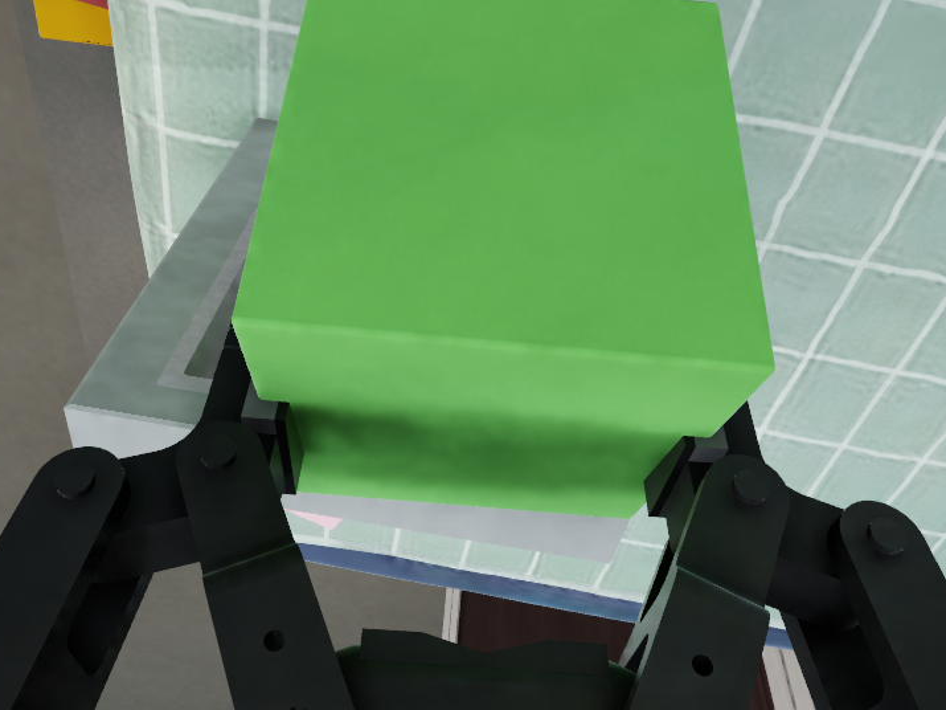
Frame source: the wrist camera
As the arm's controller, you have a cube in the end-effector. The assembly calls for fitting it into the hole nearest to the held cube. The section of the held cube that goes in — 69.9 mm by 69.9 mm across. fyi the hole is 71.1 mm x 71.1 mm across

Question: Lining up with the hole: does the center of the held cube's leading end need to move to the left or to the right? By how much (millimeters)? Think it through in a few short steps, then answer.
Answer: Leading end at (471, 355), hole at (360, 307)
Gap along the axis ≈ 17.2 mm
Pushed straight in, it lands at (460, 408)
Its miss has a component of 112.7 px to the right
Scale that way ≈ 3.95 px/mm
Offset = 112.7 / 3.95 = 28.5 mm
So: left, 28.5 mm
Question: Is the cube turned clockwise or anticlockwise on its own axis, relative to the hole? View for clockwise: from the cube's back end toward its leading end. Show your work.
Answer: Across its leading end, its midline runs from (316, 340) to (625, 369)
Matched to the hole, that would run from (318, 331) to (625, 379)
So it's rolled about 4° anticlockwise
So: anticlockwise
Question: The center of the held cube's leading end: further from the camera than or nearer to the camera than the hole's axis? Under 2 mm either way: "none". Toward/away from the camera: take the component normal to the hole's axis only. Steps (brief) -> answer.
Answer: Leading end at (471, 355), hole at (360, 307)
Gap along the axis ≈ 17.2 mm
Pushed straight in, it lands at (460, 408)
Its miss has a component of 86.3 px nearer to the camera
Scale that way ≈ 2.64 px/mm
Offset = 86.3 / 2.64 = 32.7 mm
So: nearer
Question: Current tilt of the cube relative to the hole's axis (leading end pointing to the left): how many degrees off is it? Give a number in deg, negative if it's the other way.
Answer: -2
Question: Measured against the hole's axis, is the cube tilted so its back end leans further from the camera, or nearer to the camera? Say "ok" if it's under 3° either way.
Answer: nearer
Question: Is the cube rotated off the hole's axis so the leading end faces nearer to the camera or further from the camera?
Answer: further
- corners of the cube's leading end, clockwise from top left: (337, 214), (621, 241), (631, 522), (291, 492)
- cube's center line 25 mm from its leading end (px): (483, 299)
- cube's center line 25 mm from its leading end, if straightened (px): (490, 264)
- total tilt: 22°
